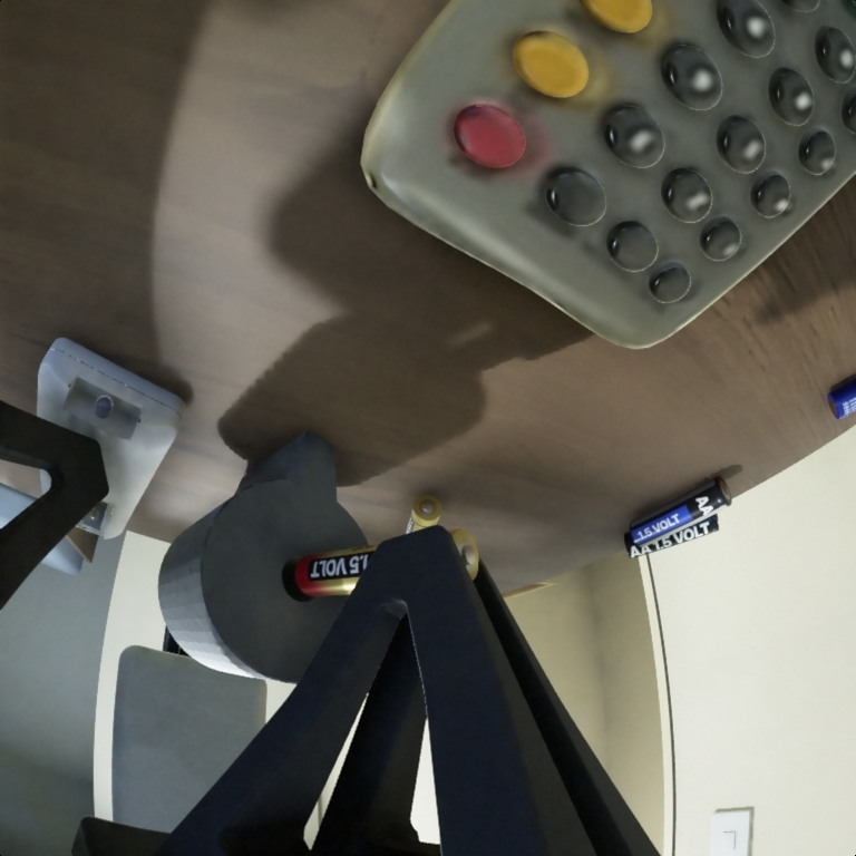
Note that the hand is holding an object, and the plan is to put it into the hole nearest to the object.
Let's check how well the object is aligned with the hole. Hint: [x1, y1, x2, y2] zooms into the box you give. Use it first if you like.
[260, 500, 390, 630]
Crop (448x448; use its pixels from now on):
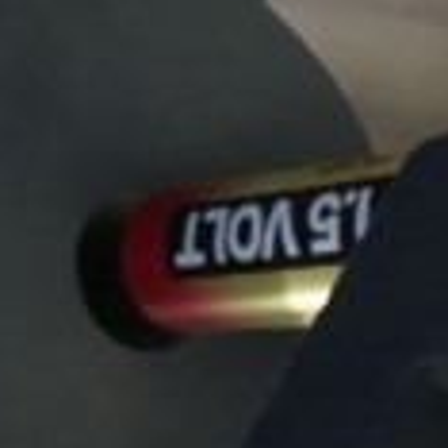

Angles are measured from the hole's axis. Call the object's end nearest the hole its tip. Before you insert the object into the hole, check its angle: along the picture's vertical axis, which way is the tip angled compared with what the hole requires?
Up

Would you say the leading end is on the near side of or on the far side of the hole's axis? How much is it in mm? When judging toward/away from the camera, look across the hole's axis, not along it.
Far side, 1.9 mm

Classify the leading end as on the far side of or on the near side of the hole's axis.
Far side

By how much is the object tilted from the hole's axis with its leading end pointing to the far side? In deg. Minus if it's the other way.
-6.5
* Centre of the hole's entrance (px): (145, 272)
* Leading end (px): (173, 260)
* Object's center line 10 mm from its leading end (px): (270, 250)
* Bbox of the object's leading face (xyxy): [117, 188, 226, 331]
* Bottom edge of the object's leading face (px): (188, 330)
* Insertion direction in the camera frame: [-0.74, 0.39, 0.55]
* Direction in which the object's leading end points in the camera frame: [-0.83, 0.29, 0.48]
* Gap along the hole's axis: 1.0 mm
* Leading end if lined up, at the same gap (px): (153, 270)
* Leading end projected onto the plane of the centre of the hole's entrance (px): (165, 262)
